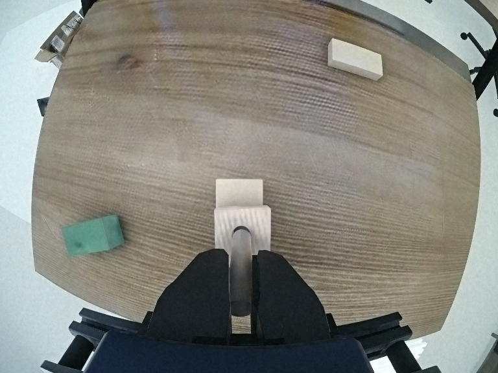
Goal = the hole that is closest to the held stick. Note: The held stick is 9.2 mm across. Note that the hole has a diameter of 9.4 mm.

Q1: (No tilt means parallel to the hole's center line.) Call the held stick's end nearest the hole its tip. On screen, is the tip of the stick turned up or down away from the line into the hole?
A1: up
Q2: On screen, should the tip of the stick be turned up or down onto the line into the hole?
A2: down
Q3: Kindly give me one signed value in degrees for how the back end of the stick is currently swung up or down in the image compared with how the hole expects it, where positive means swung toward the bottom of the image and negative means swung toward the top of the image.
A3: +18°
